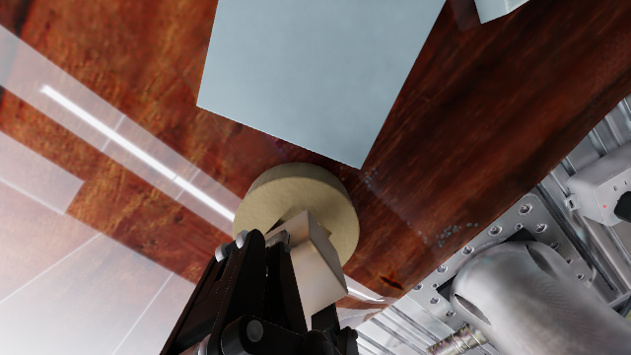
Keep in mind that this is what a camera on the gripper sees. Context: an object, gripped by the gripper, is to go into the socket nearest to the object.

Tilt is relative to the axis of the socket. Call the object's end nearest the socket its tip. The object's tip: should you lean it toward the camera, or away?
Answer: toward

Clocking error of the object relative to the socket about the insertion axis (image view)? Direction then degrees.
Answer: CW 16.8 deg

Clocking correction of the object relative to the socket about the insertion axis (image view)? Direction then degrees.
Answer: CCW 16.8 deg

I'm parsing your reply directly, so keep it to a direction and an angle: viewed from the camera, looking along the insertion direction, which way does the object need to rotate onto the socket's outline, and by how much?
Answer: counterclockwise 16.8°

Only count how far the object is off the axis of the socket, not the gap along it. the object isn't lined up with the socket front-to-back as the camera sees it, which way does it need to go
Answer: back, away from the camera

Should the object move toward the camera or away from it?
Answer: away

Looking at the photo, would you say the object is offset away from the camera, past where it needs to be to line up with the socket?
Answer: No

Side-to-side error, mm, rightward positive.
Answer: 3.1 mm

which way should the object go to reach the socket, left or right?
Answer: left
